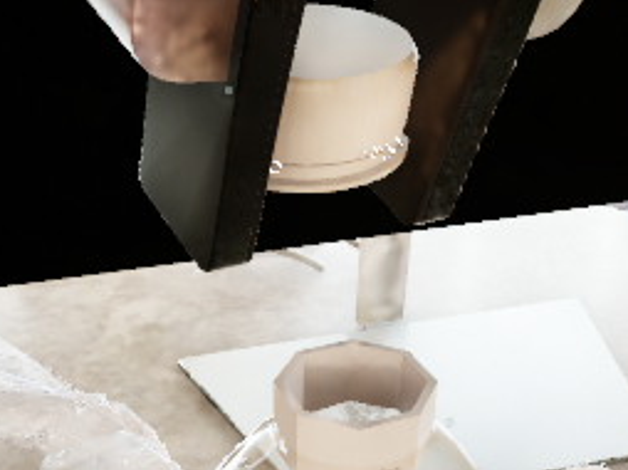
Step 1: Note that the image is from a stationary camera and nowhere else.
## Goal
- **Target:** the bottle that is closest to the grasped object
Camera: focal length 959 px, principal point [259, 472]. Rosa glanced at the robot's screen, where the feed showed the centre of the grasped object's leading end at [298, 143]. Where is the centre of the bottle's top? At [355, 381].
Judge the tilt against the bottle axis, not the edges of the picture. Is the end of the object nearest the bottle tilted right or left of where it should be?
left
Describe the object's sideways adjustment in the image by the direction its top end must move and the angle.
Left, 3°
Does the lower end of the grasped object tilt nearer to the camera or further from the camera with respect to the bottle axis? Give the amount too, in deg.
further, 5 degrees
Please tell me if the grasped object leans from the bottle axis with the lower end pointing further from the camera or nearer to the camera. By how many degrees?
further, 5 degrees
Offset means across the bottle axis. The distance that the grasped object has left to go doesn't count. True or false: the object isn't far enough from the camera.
False
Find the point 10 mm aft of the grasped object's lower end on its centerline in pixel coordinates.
[302, 70]
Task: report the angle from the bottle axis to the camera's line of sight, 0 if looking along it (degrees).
57 degrees
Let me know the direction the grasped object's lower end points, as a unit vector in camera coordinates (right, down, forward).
[-0.02, 0.73, 0.69]
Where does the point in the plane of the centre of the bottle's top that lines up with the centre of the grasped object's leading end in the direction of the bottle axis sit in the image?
[297, 345]
